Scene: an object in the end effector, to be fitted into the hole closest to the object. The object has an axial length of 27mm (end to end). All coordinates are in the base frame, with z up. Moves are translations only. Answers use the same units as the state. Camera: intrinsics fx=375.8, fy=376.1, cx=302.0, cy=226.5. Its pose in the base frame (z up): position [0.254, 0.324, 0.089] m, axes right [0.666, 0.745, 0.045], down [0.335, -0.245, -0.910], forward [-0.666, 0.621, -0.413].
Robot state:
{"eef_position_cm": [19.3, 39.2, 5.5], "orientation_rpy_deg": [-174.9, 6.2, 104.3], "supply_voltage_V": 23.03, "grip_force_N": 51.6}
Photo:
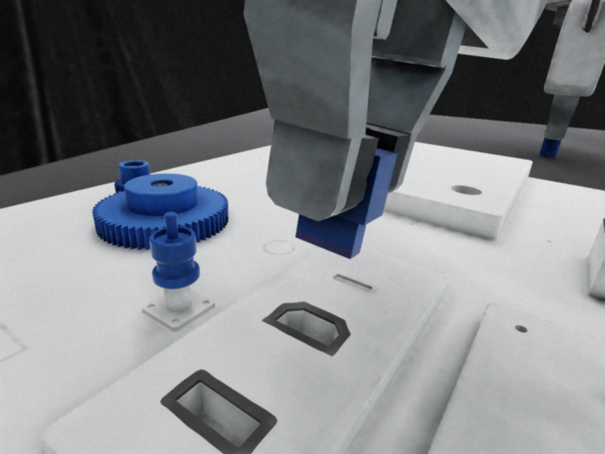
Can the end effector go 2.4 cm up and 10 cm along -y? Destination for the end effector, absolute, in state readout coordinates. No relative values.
[19.3, 29.2, 7.9]
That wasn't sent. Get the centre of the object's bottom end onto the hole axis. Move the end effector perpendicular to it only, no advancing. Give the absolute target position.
[19.2, 38.8, 5.5]
